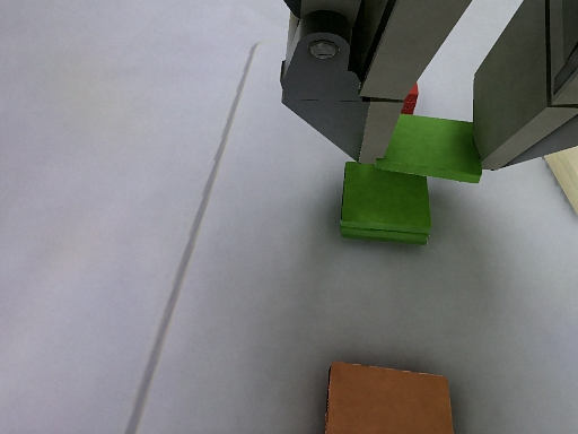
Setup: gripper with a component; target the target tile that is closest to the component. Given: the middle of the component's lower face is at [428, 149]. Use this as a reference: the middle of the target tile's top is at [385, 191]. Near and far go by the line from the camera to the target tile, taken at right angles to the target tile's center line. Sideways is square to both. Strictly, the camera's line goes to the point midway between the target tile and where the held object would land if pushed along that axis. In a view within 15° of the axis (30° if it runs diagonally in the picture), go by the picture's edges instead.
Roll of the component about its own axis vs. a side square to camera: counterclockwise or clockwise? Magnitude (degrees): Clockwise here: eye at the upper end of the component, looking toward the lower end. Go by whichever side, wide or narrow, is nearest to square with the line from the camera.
counterclockwise, 3.5°

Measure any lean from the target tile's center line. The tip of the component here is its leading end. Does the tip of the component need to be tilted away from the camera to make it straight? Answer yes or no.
yes

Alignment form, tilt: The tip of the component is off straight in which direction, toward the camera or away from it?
The tip is off straight by 6.2° toward the camera.

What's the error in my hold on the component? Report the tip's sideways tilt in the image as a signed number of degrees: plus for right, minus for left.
1.8°

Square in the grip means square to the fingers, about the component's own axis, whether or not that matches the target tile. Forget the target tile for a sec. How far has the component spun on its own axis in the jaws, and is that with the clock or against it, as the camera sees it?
10.2 degrees with the clock

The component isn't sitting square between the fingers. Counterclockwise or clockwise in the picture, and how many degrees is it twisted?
Clockwise, 10.2°

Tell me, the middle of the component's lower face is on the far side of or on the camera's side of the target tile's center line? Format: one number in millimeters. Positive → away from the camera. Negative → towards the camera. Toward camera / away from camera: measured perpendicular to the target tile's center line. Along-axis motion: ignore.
5.0

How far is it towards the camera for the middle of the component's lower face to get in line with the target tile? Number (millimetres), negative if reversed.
5.0

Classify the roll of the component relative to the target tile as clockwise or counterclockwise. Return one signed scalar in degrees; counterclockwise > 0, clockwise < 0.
-9.5

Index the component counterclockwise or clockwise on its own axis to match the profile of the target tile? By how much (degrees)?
counterclockwise, 9.5°
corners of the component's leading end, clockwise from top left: [387, 120], [477, 131], [478, 185], [374, 168]
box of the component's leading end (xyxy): [374, 120, 478, 185]
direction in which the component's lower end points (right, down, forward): [0.04, 0.72, 0.69]
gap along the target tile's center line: 14.7 mm
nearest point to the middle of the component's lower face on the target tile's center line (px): [392, 154]
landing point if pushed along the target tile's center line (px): [417, 186]
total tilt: 6.4°
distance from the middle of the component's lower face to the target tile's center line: 10.2 mm
